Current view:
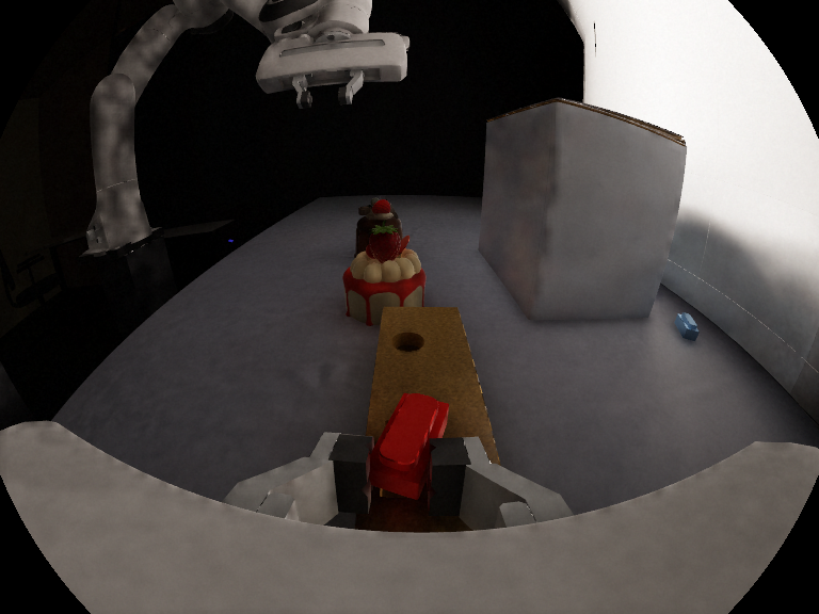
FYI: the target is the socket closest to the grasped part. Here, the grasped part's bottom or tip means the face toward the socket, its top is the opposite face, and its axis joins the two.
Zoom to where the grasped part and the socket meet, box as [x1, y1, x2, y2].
[310, 410, 490, 590]
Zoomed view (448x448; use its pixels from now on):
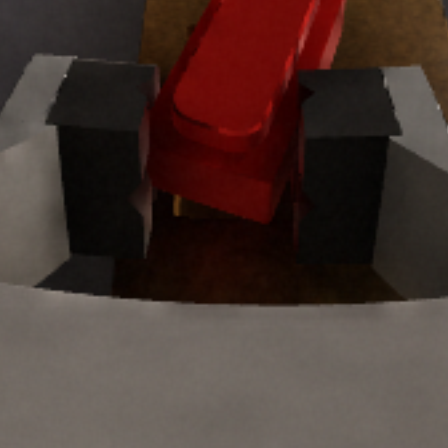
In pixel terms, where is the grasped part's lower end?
(249, 103)
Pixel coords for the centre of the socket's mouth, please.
(244, 113)
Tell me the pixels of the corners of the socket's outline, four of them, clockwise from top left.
(186, 24), (301, 25), (314, 217), (173, 216)
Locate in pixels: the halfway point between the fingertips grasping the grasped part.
(226, 110)
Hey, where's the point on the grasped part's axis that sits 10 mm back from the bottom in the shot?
(250, 57)
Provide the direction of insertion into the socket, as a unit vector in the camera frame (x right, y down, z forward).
[-0.01, 0.88, 0.47]
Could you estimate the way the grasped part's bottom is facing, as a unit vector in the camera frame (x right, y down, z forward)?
[-0.01, 0.88, 0.48]
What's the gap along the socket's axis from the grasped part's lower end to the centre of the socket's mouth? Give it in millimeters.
8.2 mm
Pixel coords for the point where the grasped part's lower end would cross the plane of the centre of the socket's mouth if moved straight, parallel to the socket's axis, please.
(248, 136)
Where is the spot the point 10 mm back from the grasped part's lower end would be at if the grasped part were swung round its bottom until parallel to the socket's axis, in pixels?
(250, 56)
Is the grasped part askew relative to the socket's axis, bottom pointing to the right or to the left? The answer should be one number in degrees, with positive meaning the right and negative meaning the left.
0.0
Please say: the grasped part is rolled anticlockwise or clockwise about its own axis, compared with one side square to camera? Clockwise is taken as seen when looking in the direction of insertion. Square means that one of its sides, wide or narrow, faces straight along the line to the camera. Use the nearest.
clockwise
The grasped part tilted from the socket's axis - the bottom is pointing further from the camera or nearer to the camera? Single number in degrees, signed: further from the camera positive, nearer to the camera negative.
+0.5
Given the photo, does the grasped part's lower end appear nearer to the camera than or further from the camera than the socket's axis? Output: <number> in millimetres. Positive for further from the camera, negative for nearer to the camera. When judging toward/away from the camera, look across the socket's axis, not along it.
-3.9
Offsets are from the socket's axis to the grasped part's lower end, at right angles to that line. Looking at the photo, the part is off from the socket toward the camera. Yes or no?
Yes
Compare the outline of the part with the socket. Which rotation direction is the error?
Clockwise
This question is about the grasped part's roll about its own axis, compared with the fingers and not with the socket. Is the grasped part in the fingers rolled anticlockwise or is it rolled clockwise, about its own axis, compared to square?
clockwise
